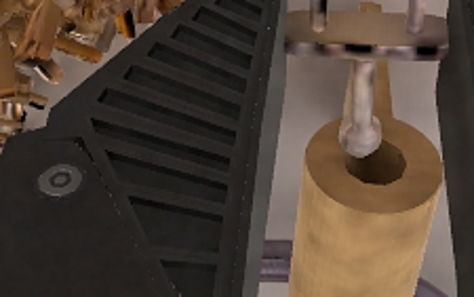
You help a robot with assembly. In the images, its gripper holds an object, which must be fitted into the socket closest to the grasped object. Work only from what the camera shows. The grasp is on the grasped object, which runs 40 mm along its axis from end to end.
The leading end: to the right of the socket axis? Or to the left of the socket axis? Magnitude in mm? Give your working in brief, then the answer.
Leading end at x=359, y=149, socket at x=374, y=160
Gap along the axis ≈ 2.3 mm
Pushed straight in, it lands at x=357, y=158
Its miss has a component of 17.0 px left
Scale that way ≈ 5.58 px/mm
Offset = 17.0 / 5.58 = 3.0 mm
Answer: left, 3.0 mm
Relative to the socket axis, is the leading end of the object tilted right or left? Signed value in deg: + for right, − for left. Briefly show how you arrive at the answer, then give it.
Leading end at x=359, y=149
30 mm back along its center line: x=366, y=20
If it were straight, that would be at x=382, y=13
The difference has a component of 14.2 px left
At about 6.33 px/mm, that's 14.2 / 6.33 = 2.2 mm
Its back end leans asin(2.2 / 30) = 4° that way, so its leading end points right
Answer: +4
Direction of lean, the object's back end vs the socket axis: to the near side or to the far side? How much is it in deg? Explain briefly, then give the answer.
If it were straight, the object would be seen about 46° from end-on
It's seen about 42° from end-on
Its back end leans 46 - 42 = 4° to the near side, so its leading end points to the far side
Answer: near side, 4°
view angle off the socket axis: 45°
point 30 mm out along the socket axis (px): x=399, y=28
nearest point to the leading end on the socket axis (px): x=376, y=151
